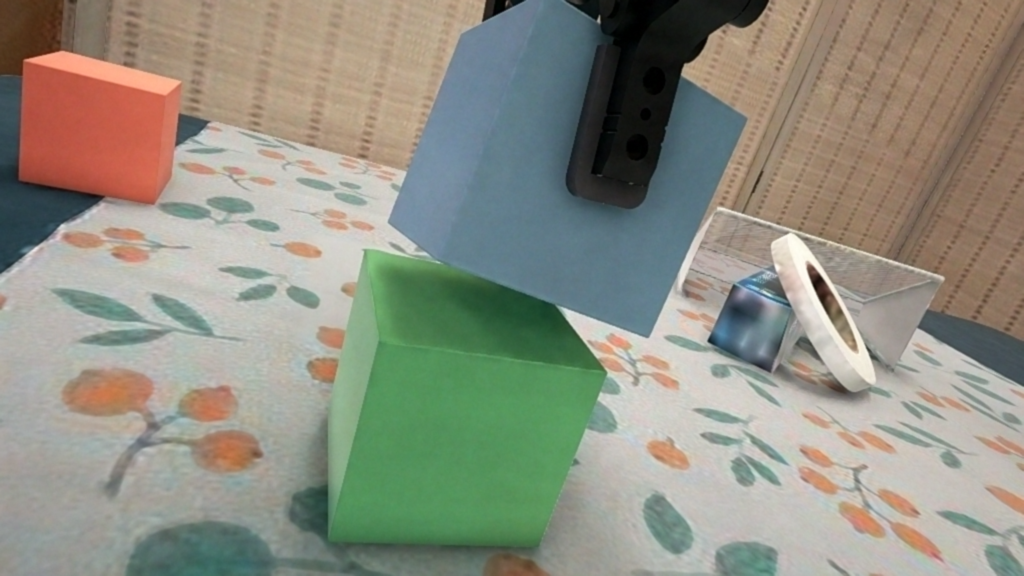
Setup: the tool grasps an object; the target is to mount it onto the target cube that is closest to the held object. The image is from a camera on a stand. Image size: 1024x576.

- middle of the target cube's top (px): (476, 304)
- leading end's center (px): (507, 276)
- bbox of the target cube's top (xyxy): [364, 247, 610, 372]
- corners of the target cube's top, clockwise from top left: (364, 247), (539, 281), (610, 372), (377, 338)
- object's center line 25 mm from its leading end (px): (536, 204)
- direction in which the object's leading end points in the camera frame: [-0.38, 0.92, 0.09]
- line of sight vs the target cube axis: 69 degrees
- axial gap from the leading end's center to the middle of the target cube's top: 13.3 mm
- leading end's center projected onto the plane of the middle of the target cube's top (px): (495, 312)
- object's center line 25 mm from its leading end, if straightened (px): (530, 203)

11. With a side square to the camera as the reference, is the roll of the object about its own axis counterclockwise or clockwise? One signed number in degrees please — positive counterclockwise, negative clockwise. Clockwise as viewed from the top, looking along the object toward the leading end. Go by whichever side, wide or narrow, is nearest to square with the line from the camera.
25

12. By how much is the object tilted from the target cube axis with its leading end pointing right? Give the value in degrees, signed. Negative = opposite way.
-5

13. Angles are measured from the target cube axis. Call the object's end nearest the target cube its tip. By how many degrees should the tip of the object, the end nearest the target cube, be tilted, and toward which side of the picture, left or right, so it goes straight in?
5° to the right

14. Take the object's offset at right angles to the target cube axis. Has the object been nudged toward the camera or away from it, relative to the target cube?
Toward it

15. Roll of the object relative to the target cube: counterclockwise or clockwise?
counterclockwise

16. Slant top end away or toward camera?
toward

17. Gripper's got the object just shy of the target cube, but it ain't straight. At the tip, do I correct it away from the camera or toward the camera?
Away
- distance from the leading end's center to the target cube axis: 7.3 mm
